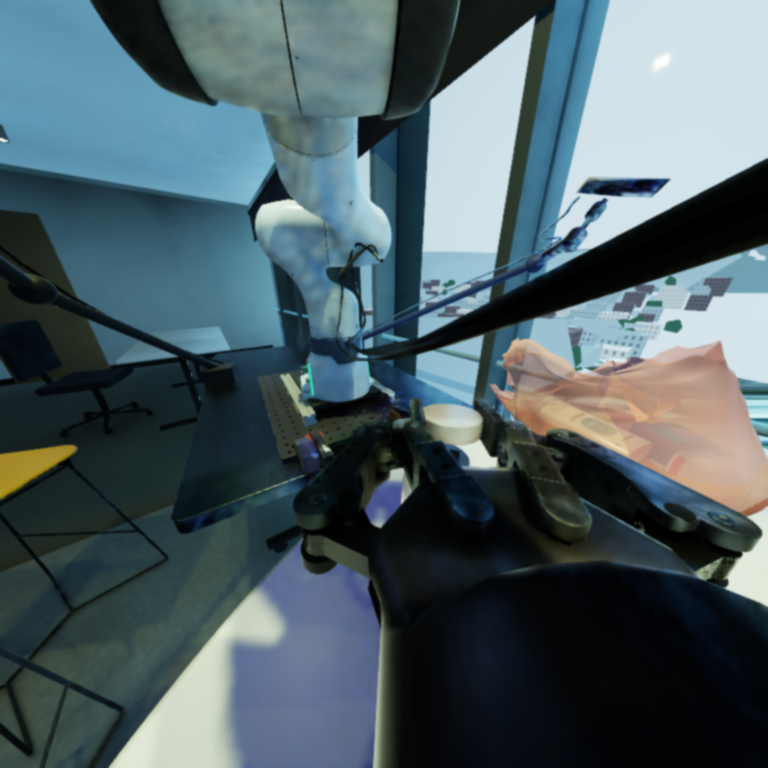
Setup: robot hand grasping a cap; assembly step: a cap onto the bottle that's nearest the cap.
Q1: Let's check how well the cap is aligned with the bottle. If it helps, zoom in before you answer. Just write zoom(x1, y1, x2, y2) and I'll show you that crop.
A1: zoom(400, 390, 500, 490)
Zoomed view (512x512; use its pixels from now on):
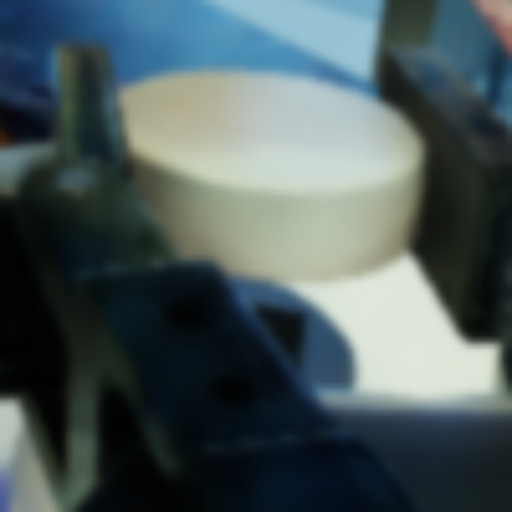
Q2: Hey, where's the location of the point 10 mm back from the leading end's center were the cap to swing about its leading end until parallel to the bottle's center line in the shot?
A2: (261, 141)
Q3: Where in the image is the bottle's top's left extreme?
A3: (98, 316)
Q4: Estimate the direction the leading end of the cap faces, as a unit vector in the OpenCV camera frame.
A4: [0.00, 0.97, 0.25]
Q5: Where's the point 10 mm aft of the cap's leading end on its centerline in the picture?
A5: (257, 136)
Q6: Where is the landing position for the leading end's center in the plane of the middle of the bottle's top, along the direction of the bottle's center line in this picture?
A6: (233, 346)
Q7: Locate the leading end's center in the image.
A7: (252, 207)
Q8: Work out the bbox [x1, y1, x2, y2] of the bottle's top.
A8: [97, 266, 355, 437]
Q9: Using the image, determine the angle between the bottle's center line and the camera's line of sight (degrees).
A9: 52°
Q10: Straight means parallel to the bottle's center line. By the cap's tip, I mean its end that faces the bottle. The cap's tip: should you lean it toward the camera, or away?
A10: away
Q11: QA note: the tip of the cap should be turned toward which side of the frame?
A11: Left
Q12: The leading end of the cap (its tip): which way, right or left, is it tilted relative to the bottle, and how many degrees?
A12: Right, 3°
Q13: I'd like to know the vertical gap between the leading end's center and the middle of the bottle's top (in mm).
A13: 22.4 mm
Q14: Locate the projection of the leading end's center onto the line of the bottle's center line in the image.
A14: (243, 205)
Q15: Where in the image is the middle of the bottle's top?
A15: (224, 343)
